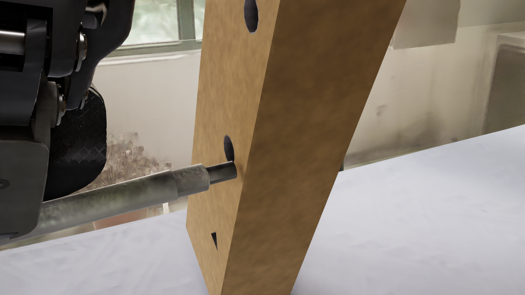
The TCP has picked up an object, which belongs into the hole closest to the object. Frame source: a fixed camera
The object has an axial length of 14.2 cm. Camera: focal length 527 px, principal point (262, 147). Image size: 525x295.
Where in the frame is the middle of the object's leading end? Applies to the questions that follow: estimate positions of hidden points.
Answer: (233, 169)
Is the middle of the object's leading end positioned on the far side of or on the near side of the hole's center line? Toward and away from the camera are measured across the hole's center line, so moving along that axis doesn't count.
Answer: near side
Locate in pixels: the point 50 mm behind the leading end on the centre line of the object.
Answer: (77, 208)
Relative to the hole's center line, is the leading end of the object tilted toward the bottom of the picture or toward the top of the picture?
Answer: up
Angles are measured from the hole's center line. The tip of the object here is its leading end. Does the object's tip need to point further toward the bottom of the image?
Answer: Yes
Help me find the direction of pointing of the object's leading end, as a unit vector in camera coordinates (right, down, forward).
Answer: [0.91, -0.22, 0.35]
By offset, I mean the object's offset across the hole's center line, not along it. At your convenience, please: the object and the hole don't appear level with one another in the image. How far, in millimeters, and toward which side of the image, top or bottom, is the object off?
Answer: Toward the bottom, 6.7 mm
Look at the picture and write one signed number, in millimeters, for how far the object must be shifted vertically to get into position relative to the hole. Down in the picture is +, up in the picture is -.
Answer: -6.7 mm
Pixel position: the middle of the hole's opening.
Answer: (229, 150)
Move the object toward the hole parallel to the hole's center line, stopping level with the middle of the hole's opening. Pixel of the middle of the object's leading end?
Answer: (239, 168)
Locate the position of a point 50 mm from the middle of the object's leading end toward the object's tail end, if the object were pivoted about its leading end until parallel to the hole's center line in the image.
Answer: (75, 200)
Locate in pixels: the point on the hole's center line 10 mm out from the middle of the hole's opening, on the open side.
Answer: (201, 155)
